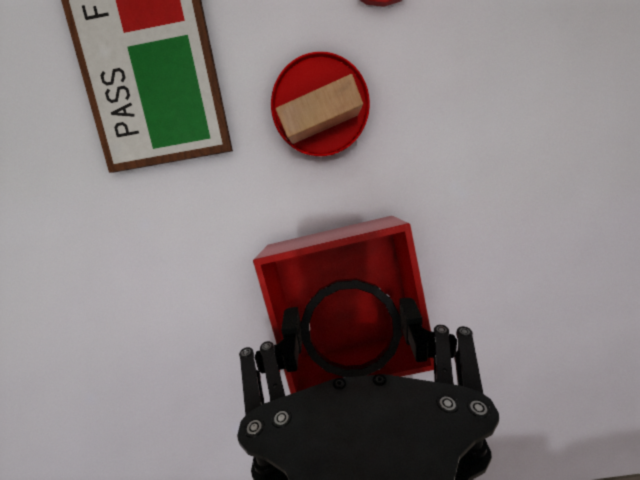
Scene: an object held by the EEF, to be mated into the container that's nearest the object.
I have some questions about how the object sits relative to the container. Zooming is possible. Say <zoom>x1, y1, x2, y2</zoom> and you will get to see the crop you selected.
<zoom>220, 170, 520, 470</zoom>
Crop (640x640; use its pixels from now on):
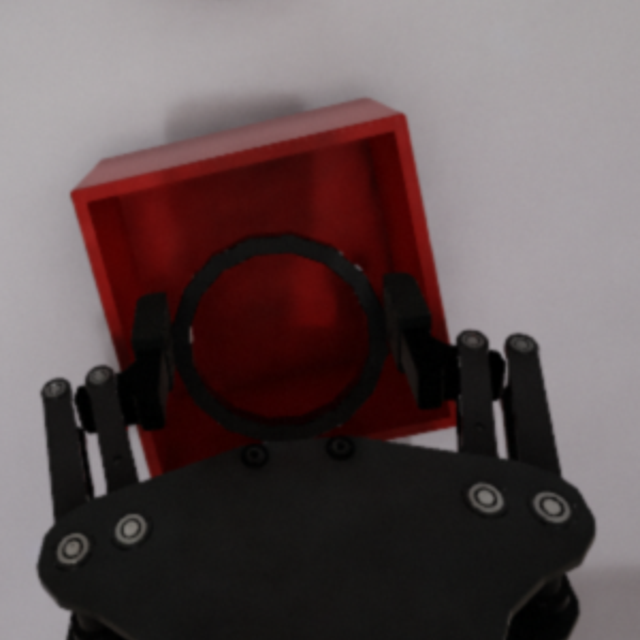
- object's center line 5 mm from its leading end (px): (279, 340)

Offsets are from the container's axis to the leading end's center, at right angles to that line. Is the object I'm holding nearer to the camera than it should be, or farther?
It's farther than it should be.
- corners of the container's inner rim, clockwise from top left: (84, 201), (395, 129), (452, 417), (162, 477)

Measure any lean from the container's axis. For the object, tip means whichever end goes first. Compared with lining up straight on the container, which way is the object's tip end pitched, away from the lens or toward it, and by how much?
Away from the lens, 4.5°

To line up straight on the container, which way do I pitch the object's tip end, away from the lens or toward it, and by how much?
Toward the lens, 4.5°
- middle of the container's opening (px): (273, 312)
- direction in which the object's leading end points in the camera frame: [0.04, -0.10, 0.99]
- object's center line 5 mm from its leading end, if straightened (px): (279, 342)
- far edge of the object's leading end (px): (295, 433)

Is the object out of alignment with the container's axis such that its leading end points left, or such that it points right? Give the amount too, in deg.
0.3° right
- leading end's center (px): (278, 333)
